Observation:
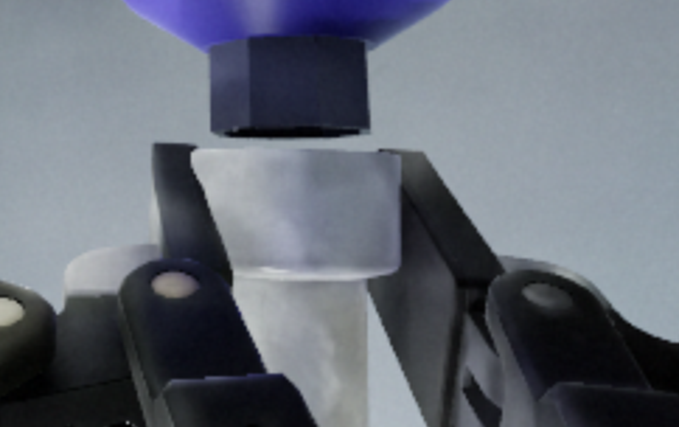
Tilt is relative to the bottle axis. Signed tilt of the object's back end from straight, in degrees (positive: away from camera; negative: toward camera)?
+2°
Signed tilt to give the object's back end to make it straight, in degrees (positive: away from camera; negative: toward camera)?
-2°
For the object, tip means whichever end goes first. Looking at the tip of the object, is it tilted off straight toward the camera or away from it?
Toward
